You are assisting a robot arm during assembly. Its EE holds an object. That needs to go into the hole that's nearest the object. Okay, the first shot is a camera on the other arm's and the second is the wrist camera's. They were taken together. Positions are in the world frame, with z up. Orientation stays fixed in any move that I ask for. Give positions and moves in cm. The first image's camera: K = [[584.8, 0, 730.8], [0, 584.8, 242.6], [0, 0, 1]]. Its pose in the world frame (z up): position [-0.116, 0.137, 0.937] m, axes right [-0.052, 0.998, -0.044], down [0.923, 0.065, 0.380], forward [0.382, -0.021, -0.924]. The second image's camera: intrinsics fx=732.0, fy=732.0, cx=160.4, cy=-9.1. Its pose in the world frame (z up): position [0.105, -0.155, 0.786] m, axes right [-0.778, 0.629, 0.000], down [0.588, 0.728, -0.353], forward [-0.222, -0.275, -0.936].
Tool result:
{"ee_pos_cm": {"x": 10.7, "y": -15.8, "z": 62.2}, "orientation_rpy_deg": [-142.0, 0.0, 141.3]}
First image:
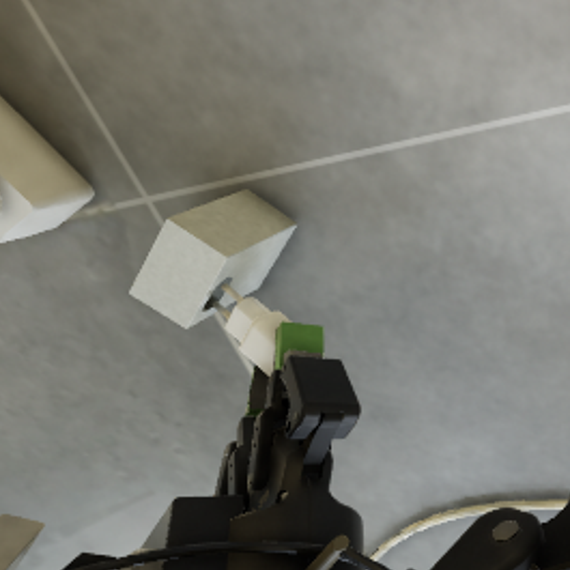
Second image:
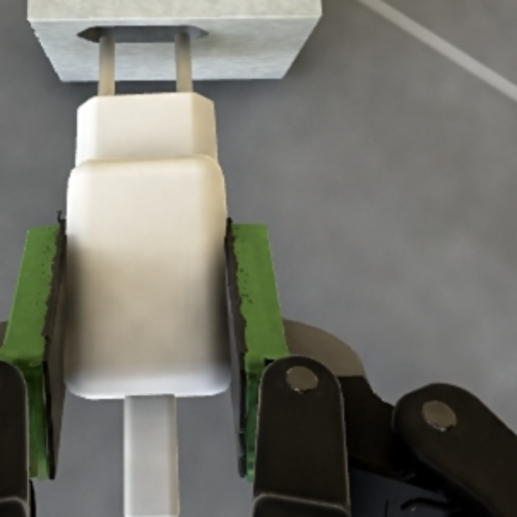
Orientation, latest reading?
[-142.0, 0.0, 141.3]
